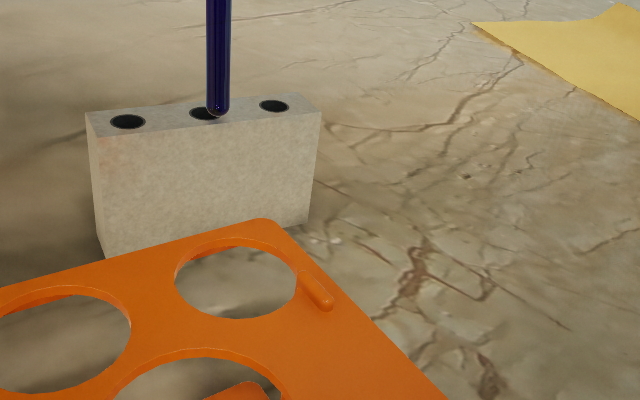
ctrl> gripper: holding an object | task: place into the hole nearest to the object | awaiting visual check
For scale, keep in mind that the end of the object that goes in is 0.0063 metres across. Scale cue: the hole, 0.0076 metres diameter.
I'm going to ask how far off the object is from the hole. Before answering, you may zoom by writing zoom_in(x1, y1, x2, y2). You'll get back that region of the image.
zoom_in(160, 10, 290, 140)
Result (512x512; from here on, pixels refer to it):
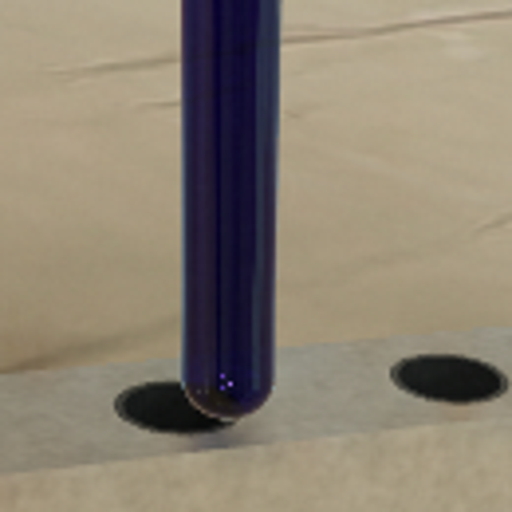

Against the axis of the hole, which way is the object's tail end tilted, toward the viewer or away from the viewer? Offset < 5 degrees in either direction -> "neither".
neither

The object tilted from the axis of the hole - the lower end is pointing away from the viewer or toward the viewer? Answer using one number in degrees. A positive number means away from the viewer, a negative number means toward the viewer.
+0.6

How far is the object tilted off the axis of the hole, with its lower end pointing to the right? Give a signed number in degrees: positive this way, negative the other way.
+1.1

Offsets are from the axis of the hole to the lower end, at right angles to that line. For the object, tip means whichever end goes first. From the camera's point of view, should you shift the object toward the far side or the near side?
The far side
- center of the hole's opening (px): (178, 407)
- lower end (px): (227, 414)
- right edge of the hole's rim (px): (234, 410)
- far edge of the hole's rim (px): (179, 384)
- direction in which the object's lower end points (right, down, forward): [-0.10, 0.83, 0.55]
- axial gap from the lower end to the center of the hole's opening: 0.9 mm
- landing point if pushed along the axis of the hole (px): (227, 427)
